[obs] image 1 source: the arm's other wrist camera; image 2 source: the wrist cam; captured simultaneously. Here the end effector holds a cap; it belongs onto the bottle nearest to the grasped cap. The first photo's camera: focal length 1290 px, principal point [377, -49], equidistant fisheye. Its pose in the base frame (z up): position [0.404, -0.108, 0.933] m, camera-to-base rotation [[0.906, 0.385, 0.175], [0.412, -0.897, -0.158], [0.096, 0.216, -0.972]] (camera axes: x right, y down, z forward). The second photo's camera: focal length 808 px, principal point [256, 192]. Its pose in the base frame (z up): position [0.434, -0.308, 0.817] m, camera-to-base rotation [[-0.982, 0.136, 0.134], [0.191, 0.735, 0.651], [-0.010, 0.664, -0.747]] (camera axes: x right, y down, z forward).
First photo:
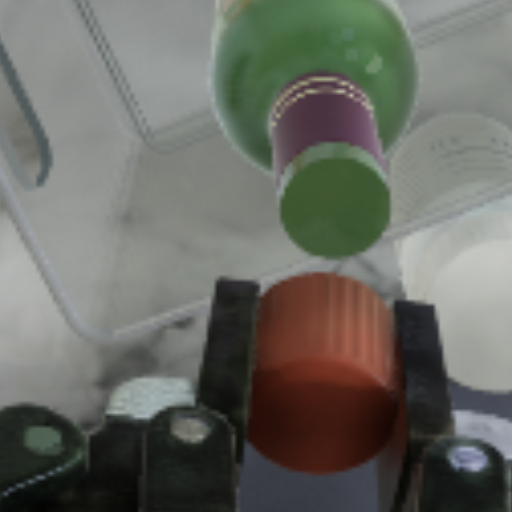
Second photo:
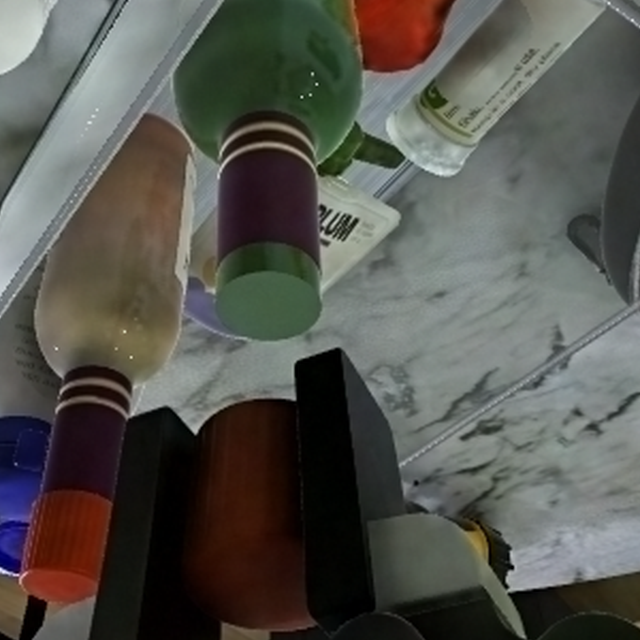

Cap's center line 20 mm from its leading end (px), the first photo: [318, 412]
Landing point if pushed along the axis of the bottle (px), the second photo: [270, 280]
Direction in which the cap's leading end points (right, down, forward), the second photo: [0.02, -0.55, 0.83]
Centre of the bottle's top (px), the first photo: [335, 209]
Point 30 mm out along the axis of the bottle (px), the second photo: [268, 449]
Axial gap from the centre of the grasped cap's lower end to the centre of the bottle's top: 34.9 mm
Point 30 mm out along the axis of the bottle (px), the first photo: [348, 283]
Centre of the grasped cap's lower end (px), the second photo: [271, 450]
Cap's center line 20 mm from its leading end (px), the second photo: [270, 574]
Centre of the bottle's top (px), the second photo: [268, 308]
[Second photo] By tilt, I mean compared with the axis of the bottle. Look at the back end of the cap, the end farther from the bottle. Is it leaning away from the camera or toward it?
Toward it
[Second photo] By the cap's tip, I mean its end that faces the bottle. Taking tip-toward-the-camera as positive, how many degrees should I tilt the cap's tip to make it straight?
8.0 degrees
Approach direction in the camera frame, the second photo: [0.01, -0.66, 0.75]
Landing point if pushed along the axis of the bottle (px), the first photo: [309, 240]
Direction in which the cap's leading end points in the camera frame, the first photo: [-0.03, -0.33, 0.94]
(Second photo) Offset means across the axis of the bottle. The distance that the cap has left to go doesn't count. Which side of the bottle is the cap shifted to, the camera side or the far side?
The camera side, 7.9 mm.
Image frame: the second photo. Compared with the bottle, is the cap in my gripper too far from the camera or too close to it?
It's too close to the camera.
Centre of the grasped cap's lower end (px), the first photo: [319, 332]
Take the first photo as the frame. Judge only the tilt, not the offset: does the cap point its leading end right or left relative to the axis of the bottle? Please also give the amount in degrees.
Right, 4.7°
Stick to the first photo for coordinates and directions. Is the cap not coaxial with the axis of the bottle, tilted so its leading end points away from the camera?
No
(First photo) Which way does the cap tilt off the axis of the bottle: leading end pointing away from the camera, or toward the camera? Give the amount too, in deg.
Toward, 6.5°
